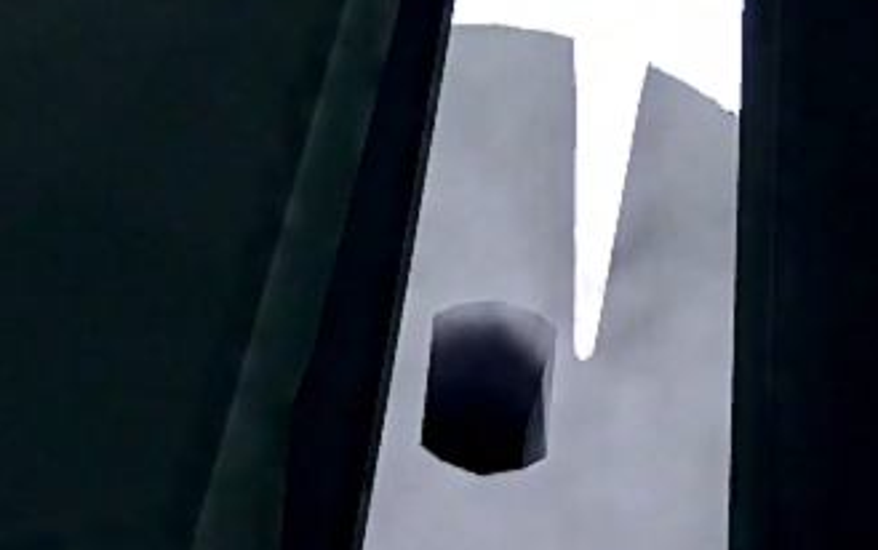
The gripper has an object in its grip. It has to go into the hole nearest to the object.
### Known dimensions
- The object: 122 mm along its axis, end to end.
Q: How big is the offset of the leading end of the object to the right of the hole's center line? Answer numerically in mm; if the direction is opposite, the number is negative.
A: +3.9
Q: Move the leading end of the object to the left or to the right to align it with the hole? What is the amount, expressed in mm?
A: 3.9 mm left
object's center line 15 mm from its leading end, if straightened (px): [621, 209]
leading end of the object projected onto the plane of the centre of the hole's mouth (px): [584, 320]
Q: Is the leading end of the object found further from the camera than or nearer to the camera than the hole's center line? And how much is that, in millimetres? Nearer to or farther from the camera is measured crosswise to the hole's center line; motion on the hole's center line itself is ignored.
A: 5.2 mm further
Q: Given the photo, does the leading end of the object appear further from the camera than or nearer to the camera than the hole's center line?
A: further
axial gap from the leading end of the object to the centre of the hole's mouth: 0.9 mm
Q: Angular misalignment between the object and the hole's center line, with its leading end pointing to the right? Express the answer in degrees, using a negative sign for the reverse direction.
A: +7
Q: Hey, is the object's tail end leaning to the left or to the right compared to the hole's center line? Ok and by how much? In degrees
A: 7° left
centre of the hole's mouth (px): [489, 386]
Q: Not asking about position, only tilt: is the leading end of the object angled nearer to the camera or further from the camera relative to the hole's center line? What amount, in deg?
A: 12° nearer
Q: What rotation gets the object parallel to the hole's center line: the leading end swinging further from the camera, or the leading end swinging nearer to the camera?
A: further
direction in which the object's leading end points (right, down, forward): [-0.15, 0.57, 0.81]
